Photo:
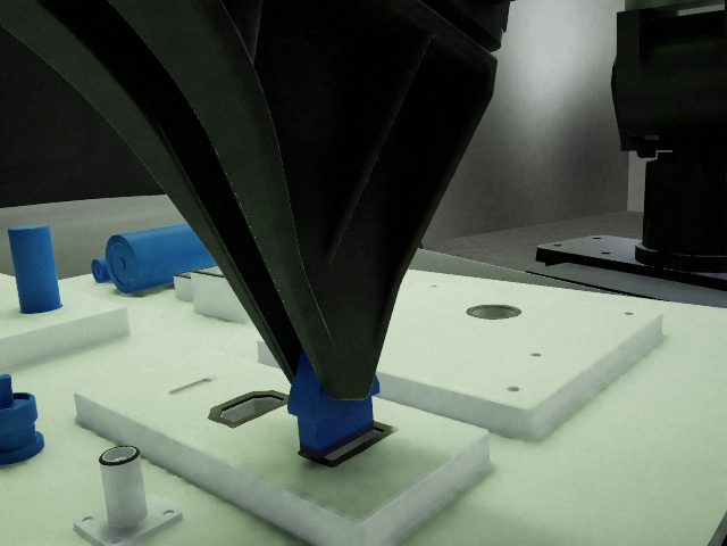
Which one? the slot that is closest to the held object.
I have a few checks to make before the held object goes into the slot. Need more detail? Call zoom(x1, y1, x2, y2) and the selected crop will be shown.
zoom(280, 390, 420, 530)
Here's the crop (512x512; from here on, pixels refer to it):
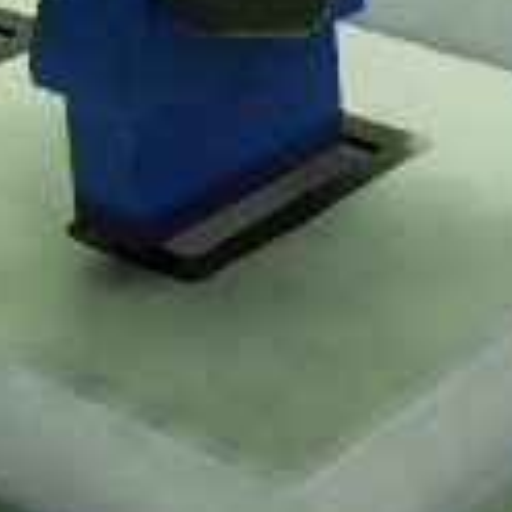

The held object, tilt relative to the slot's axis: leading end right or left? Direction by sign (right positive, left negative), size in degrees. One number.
1
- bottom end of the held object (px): [213, 182]
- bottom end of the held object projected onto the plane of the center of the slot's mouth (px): [215, 211]
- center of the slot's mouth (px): [252, 185]
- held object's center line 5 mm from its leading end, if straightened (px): [209, 110]

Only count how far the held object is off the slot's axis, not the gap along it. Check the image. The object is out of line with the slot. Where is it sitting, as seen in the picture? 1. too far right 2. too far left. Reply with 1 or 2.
2

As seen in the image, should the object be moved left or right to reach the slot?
Right

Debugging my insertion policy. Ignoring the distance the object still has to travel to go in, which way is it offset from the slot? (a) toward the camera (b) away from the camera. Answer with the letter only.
a
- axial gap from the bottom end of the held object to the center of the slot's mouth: 2.1 mm
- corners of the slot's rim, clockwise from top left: [108, 226], [305, 119], [387, 146], [192, 260]
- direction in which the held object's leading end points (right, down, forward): [0.07, 0.98, 0.21]
